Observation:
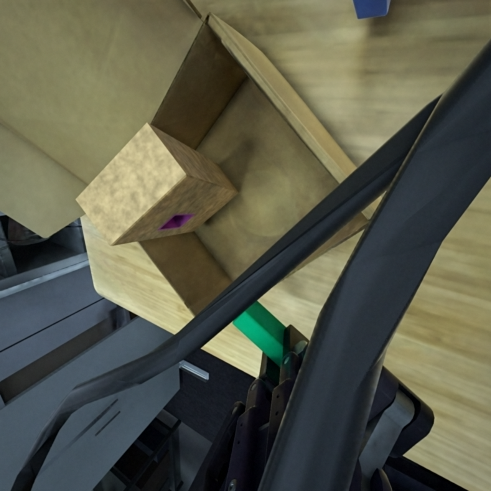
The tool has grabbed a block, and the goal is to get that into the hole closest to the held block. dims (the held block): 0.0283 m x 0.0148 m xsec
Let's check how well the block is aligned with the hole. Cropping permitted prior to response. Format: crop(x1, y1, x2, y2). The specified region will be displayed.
crop(110, 170, 310, 370)
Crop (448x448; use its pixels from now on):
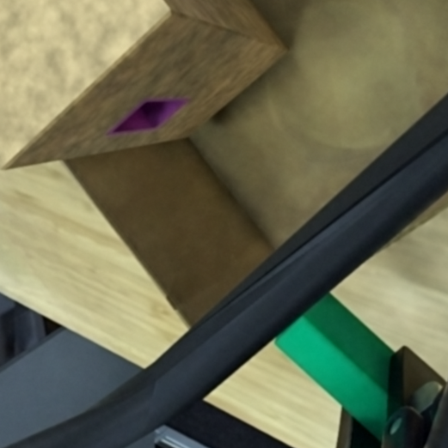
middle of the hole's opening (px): (151, 115)
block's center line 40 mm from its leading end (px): (381, 387)
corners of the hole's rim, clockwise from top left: (111, 132), (146, 101), (186, 100), (155, 127)
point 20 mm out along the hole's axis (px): (186, 162)
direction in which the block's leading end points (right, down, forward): [-0.74, -0.68, -0.01]
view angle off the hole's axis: 75°
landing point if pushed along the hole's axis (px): (152, 119)
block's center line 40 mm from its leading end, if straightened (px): (366, 403)
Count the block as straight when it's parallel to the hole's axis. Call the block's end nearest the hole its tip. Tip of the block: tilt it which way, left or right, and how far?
10° to the right
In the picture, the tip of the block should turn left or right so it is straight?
right
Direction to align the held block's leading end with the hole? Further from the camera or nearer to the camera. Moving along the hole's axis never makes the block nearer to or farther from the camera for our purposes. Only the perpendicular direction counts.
nearer
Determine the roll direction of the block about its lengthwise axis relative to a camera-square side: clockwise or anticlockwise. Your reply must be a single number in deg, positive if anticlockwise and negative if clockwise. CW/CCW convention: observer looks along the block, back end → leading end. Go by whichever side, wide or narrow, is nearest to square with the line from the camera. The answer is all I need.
28
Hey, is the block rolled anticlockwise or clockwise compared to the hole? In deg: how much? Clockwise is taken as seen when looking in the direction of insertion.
anticlockwise, 2°
